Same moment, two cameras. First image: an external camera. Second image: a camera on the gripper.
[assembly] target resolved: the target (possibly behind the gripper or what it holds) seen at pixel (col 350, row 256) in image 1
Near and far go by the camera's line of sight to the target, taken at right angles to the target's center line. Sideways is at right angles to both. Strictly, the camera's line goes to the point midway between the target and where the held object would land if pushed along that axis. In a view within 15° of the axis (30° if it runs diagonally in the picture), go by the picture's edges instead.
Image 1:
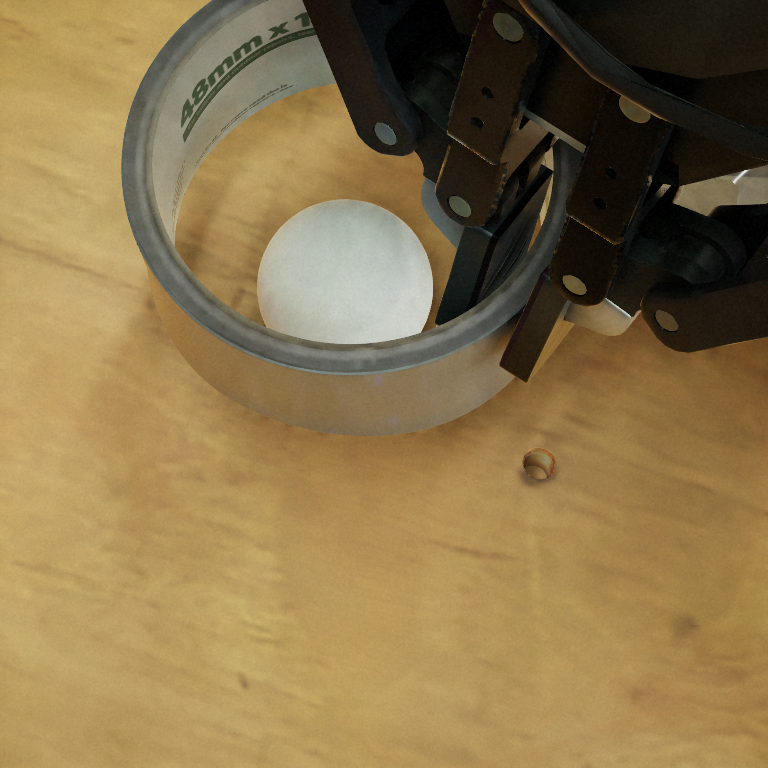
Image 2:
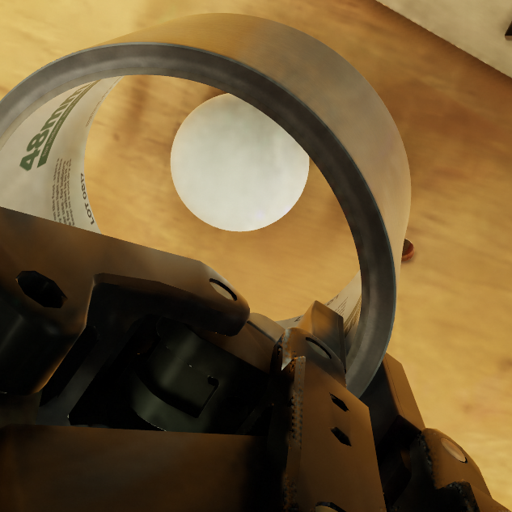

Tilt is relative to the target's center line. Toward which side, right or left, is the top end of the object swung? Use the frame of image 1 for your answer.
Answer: left
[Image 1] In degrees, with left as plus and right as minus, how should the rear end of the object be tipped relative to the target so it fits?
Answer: -6°
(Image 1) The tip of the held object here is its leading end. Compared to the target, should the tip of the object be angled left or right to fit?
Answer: Left.
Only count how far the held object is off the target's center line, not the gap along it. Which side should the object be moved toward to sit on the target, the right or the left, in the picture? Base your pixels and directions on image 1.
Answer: left
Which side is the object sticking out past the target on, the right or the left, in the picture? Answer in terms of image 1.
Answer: right
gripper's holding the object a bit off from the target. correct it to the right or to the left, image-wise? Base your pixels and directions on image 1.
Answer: to the left
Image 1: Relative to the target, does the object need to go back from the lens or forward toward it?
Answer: Forward toward the lens, 1.7 mm.
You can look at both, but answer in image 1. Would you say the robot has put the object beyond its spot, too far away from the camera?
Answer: Yes
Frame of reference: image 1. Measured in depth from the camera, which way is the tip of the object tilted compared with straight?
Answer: Away from the camera
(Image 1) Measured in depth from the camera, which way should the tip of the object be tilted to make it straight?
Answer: Toward the camera
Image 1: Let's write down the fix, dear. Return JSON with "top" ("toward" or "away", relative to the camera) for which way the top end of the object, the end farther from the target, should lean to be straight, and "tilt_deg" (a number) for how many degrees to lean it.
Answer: {"top": "away", "tilt_deg": 2}
